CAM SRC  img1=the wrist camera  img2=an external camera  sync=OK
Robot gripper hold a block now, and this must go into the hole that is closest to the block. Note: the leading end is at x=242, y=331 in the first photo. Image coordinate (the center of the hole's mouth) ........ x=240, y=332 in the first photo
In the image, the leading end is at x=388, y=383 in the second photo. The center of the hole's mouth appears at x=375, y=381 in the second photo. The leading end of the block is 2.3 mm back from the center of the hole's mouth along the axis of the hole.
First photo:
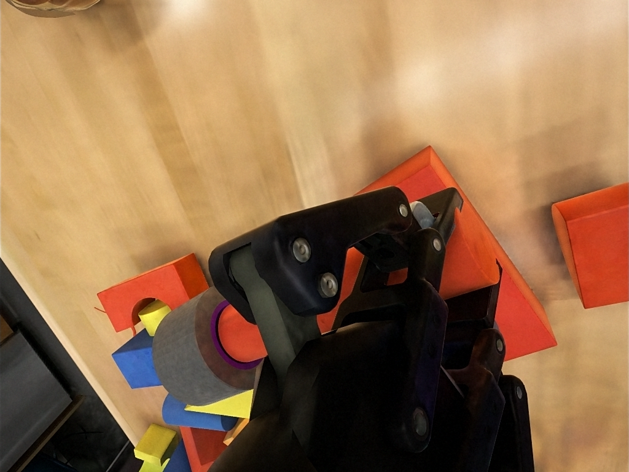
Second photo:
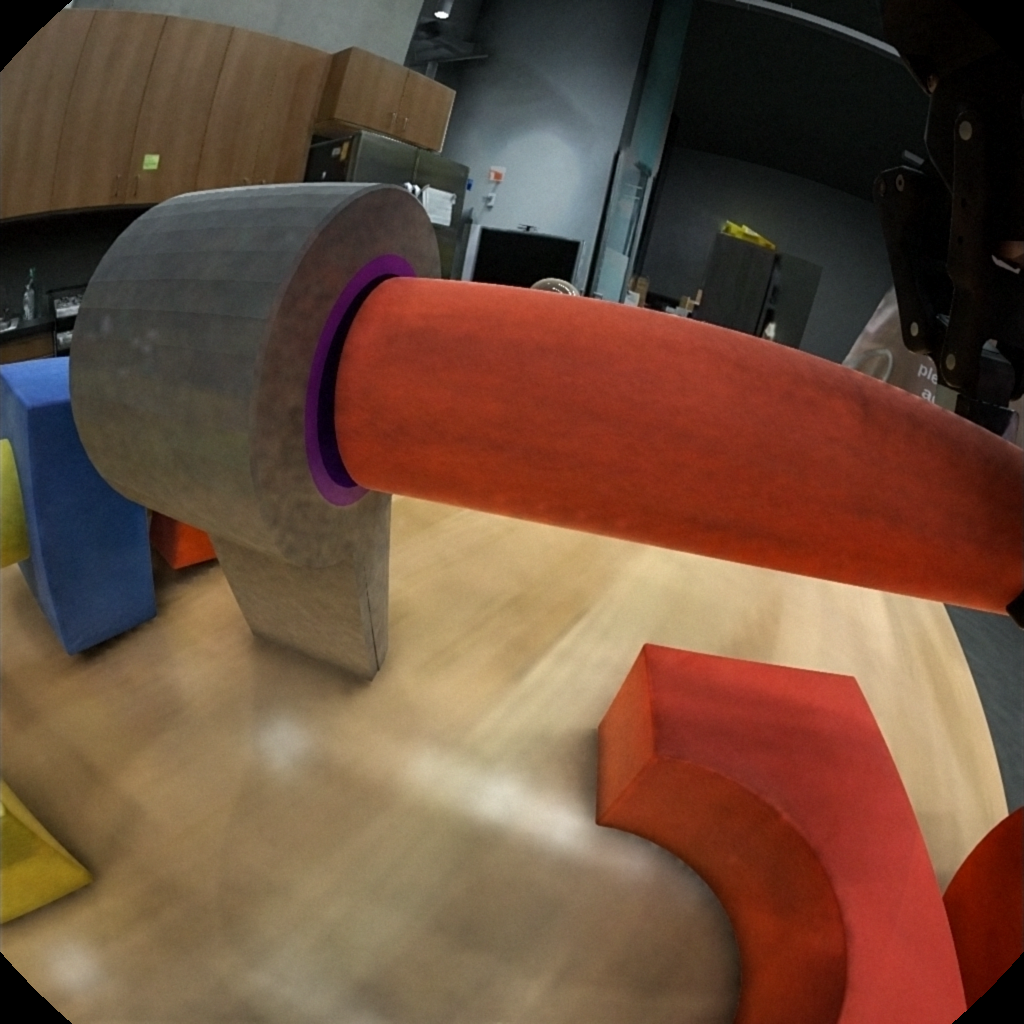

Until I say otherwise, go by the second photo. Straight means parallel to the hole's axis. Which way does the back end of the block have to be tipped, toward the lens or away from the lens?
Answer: Away from the lens

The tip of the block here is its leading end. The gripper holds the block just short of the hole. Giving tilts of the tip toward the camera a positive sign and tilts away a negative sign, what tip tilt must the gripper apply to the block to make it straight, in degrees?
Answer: +2°

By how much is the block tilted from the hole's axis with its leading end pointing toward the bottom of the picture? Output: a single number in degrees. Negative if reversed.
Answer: 4

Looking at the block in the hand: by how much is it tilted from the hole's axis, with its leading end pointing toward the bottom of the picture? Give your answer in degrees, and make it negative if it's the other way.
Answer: 4

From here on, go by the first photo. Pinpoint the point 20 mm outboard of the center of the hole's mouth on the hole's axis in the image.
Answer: x=262, y=322

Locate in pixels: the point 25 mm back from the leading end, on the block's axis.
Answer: x=269, y=321

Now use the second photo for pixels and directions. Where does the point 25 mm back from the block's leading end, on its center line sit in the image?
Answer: x=529, y=404

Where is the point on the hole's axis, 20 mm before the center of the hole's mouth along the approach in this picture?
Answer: x=484, y=405

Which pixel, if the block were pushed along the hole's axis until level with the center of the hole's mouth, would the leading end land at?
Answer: x=376, y=381

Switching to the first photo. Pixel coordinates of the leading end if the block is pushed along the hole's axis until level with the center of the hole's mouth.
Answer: x=240, y=332
